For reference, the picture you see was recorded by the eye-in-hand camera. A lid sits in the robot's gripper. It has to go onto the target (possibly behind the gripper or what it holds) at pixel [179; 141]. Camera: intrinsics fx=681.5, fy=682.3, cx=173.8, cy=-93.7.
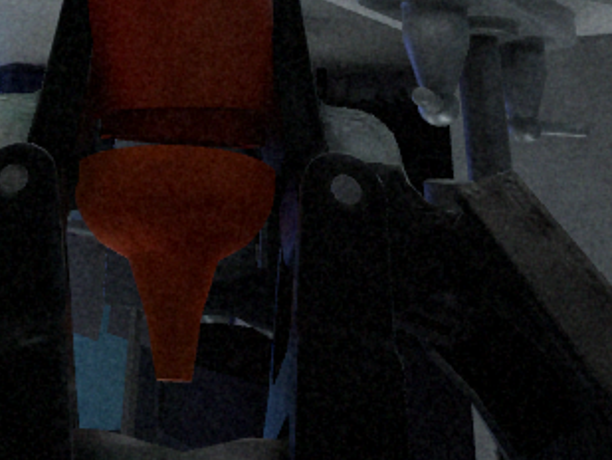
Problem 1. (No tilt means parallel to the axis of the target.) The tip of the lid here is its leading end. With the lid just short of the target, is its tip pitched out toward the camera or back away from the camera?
Back away from the camera
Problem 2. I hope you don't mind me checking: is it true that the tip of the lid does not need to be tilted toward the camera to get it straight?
No
